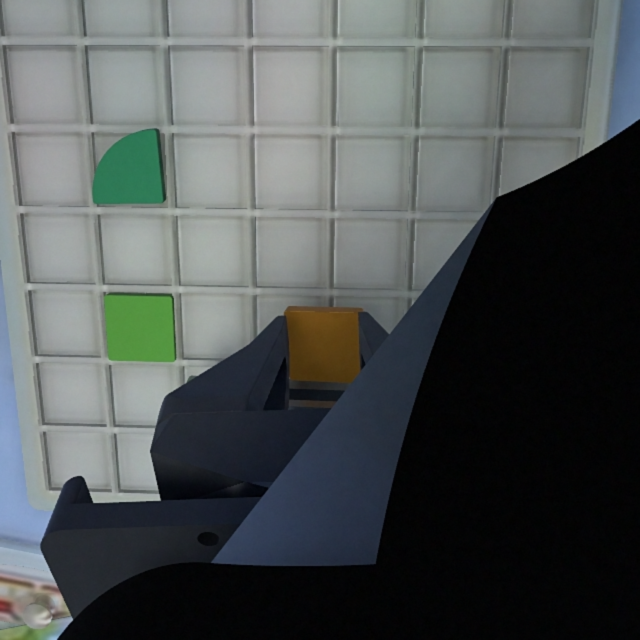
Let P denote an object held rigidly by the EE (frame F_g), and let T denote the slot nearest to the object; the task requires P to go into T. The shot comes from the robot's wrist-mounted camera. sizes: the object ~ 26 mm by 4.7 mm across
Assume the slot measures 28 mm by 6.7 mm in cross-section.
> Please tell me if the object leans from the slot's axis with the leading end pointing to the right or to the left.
right
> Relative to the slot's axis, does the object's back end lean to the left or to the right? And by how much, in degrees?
4 degrees left
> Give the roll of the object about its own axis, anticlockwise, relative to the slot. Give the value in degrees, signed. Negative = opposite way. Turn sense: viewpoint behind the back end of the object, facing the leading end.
-8
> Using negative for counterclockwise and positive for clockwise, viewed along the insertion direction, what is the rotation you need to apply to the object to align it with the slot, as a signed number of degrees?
-8°
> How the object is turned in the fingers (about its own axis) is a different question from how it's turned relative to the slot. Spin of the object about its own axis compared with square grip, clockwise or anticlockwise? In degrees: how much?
12 degrees clockwise
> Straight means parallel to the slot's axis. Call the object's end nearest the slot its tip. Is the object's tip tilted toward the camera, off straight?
Yes.
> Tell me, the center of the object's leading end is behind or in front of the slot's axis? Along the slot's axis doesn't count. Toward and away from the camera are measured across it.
behind
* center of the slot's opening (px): [326, 395]
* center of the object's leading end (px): [328, 378]
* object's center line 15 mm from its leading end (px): [325, 339]
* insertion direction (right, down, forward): [0.00, 0.89, 0.46]
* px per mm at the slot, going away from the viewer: 1.7
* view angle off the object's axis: 61 degrees
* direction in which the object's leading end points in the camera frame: [0.07, 0.91, 0.41]
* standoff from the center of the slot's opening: 2.1 mm
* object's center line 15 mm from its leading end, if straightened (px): [328, 340]
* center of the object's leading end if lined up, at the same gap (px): [326, 390]
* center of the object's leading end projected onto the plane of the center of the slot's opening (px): [328, 384]
